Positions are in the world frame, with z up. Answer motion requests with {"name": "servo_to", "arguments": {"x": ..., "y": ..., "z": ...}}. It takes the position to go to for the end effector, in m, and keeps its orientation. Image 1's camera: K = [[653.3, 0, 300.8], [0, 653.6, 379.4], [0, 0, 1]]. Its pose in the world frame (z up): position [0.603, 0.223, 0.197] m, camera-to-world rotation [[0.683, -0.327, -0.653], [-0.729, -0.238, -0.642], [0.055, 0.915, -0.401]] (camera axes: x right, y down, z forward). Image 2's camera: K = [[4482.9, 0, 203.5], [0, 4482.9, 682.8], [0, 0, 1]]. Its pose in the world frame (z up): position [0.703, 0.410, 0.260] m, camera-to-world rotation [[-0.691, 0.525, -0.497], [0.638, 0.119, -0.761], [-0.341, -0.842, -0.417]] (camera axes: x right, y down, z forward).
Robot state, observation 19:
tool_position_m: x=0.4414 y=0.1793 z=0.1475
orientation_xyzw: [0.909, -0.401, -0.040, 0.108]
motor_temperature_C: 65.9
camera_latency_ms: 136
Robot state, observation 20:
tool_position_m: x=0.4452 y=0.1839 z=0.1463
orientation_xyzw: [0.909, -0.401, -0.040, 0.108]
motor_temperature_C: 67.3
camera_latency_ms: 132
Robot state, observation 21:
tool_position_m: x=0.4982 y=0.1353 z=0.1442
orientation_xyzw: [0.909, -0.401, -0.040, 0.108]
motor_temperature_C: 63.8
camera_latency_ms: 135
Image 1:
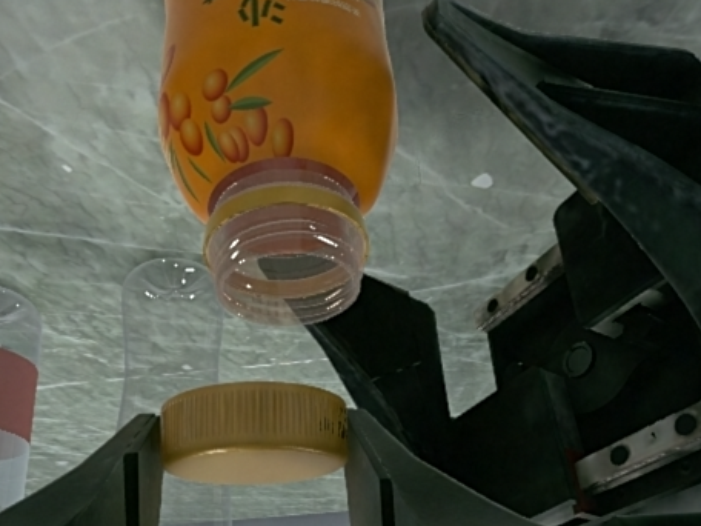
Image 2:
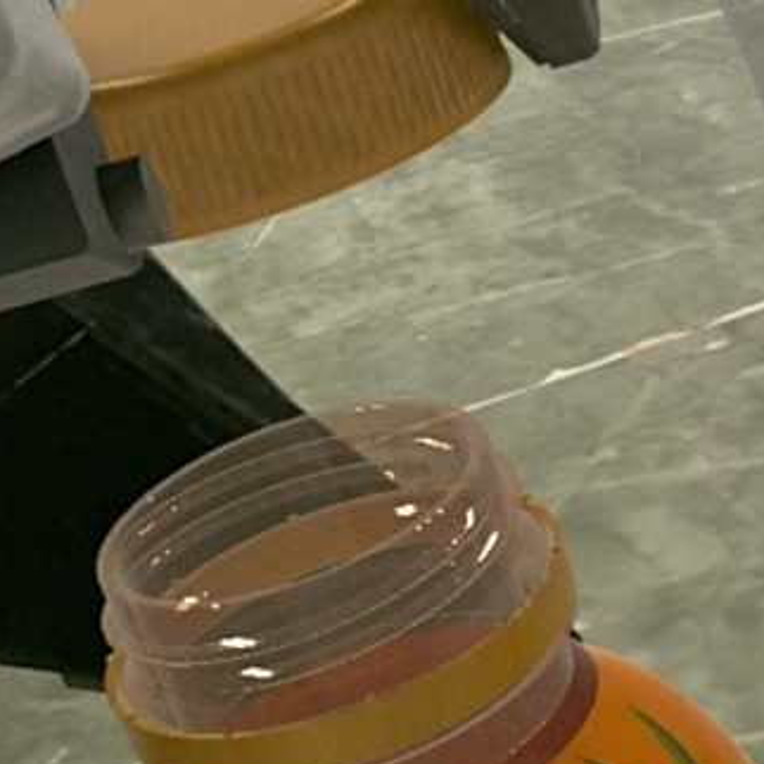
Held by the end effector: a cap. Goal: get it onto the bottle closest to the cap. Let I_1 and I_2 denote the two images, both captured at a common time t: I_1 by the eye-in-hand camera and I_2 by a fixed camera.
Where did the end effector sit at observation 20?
x=0.4452 y=0.1839 z=0.1463
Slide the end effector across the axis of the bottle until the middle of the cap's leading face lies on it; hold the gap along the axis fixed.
{"name": "servo_to", "arguments": {"x": 0.5042, "y": 0.1289, "z": 0.1442}}
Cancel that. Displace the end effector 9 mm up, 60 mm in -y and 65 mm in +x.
{"name": "servo_to", "arguments": {"x": 0.5632, "y": 0.0753, "z": 0.1532}}
